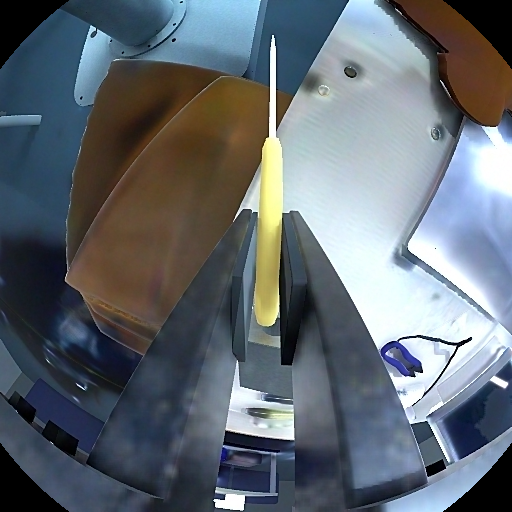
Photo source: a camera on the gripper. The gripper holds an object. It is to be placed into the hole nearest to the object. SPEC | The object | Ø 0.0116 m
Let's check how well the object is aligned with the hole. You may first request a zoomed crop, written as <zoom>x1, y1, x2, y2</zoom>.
<zoom>190, 230, 320, 360</zoom>
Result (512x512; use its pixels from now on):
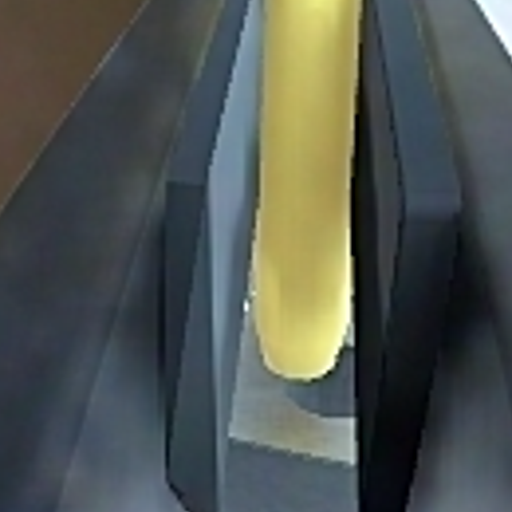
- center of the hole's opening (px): (337, 379)
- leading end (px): (299, 367)
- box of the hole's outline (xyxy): [281, 343, 392, 418]
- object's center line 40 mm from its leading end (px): (311, 74)
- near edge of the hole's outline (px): (334, 419)
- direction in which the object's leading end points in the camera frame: [-0.01, 0.92, 0.40]
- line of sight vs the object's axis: 49 deg
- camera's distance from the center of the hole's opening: 11.5 cm
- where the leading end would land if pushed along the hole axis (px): (297, 385)
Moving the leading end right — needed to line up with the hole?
yes
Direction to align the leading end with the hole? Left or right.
right
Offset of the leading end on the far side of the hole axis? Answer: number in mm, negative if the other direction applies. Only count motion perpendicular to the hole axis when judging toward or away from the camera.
-2
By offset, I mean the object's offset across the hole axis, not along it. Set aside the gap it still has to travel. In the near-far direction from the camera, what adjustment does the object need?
Move it farther from the camera.
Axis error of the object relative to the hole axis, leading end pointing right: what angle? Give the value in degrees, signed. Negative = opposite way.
1
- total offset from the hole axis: 5 mm
